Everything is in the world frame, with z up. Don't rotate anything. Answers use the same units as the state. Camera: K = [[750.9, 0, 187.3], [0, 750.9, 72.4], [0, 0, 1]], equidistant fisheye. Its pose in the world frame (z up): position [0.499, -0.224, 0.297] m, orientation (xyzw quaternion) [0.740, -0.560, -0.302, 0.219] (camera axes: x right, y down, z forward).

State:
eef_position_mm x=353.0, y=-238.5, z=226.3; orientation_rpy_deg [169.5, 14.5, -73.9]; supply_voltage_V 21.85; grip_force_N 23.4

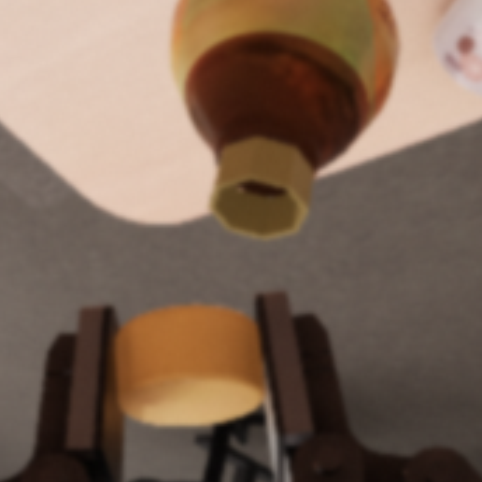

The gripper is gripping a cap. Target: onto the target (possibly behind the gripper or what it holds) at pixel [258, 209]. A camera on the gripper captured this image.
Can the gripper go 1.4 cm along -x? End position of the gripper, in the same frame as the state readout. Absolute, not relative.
x=339.0, y=-238.5, z=226.3
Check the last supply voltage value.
21.85 V
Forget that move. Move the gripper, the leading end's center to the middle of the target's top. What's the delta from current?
x=-2.2, y=-10.4, z=-40.1
